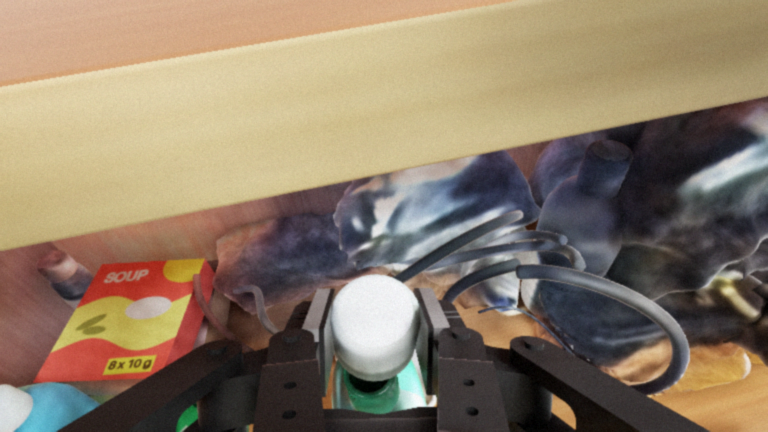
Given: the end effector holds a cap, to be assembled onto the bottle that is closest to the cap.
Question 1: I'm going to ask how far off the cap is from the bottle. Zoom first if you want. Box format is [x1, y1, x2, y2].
[270, 250, 450, 430]
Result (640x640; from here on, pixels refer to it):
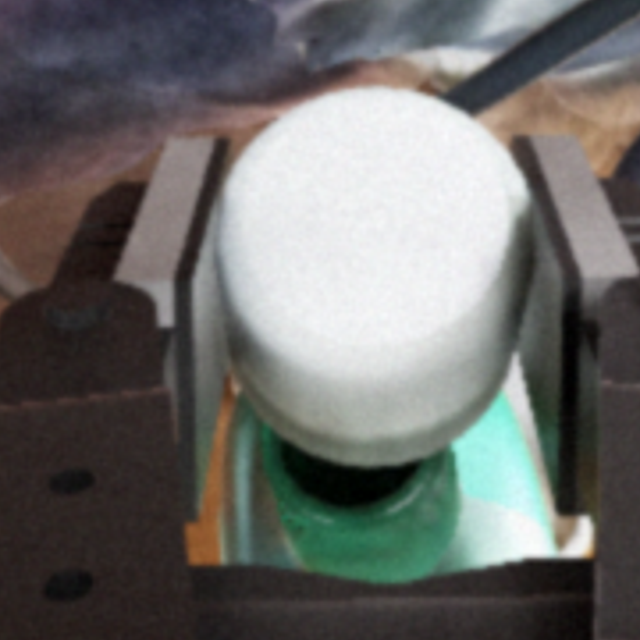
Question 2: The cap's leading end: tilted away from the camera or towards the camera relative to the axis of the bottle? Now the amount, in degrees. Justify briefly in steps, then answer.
Leading end at (372, 317)
20 mm back along its center line: (375, 233)
If it were straight, that would be at (352, 216)
The difference has a component of 20.8 px towards the camera
At about 9.05 px/mm, that's 20.8 / 9.05 = 2.3 mm
Its top leans asin(2.3 / 20) = 7° that way, so its leading end points away from the camera
Answer: 7° away
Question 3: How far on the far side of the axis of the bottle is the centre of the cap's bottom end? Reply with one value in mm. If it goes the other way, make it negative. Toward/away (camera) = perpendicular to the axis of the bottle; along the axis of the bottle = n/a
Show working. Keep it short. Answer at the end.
Leading end at (372, 317), bottle at (353, 429)
Gap along the axis ≈ 22.9 mm
Pushed straight on, it lands at (391, 411)
Its miss has a component of 7.3 px away from the camera
Scale that way ≈ 8.21 px/mm
Offset = 7.3 / 8.21 = 0.9 mm
Answer: 0.9
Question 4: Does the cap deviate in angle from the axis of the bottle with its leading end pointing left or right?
left
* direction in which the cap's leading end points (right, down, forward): [-0.03, 0.63, 0.77]
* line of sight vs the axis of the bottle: 25°
